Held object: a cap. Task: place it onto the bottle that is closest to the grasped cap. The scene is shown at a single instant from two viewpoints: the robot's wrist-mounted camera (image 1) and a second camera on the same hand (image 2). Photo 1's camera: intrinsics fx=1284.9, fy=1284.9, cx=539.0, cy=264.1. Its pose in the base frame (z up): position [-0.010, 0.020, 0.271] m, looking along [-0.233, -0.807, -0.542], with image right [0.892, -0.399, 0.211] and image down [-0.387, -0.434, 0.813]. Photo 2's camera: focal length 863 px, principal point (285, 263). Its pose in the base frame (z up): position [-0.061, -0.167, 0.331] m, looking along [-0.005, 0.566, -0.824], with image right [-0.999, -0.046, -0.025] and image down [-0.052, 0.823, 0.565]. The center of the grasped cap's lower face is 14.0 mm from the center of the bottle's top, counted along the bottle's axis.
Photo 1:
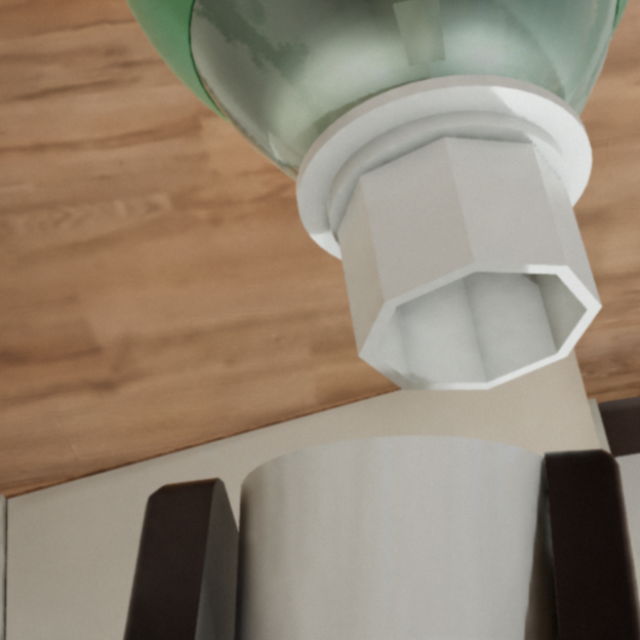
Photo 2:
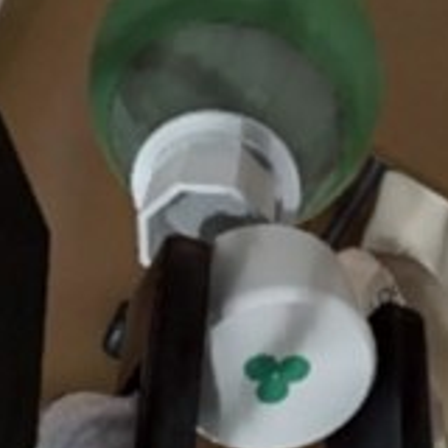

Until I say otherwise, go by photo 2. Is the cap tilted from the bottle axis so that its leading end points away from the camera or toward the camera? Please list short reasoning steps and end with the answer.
Leading end at (259, 305)
10 mm back along its center line: (268, 343)
If it were straight, that would be at (256, 345)
The difference has a component of 3.4 px toward the camera
At about 5.09 px/mm, that's 3.4 / 5.09 = 0.7 mm
Its rear end leans asin(0.7 / 10) = 4° that way, so its leading end points away from the camera
Answer: away
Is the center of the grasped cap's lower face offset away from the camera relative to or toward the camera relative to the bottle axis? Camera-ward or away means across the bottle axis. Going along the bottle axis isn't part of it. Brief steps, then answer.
Photo 2: leading end at (259, 305), bottle at (204, 243)
Photo 1: leading end at (403, 488), bottle at (482, 332)
Let g be the gap along the axis, d the offset away from photo 2's camera, and s the offset to the right in photo 2
s ≈ 10.5 mm
In photo 2 it looks 8.3 mm out along the axis: 0.56 g + 0.83 d - 0.05 s = 8.3
In photo 1 it looks 12.8 mm out along the axis: 0.86 g - 0.49 d + 0.12 s = 12.8
Solving: g = 14.1 mm, d = 1.1 mm
Answer: away
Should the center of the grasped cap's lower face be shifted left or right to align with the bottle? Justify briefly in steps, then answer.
Leading end at (259, 305), bottle at (204, 243)
Gap along the axis ≈ 14.0 mm
Pushed straight on, it lands at (263, 257)
Its miss has a component of 60.3 px right
Scale that way ≈ 5.76 px/mm
Offset = 60.3 / 5.76 = 10.5 mm
Answer: left
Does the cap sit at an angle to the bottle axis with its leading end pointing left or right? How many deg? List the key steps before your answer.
Leading end at (259, 305)
10 mm back along its center line: (268, 343)
If it were straight, that would be at (256, 345)
The difference has a component of 11.8 px right
At about 6.58 px/mm, that's 11.8 / 6.58 = 1.8 mm
Its rear end leans asin(1.8 / 10) = 10° that way, so its leading end points left
Answer: left, 10 degrees
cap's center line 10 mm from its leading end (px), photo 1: (405, 595)
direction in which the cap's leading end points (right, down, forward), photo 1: [-0.06, -0.89, 0.45]
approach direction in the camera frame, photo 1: [-0.21, -0.81, 0.54]
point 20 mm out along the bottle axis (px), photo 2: (191, 314)
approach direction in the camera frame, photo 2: [0.03, -0.57, 0.82]
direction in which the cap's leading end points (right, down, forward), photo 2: [-0.16, -0.52, 0.84]
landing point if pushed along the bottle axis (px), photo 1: (382, 361)
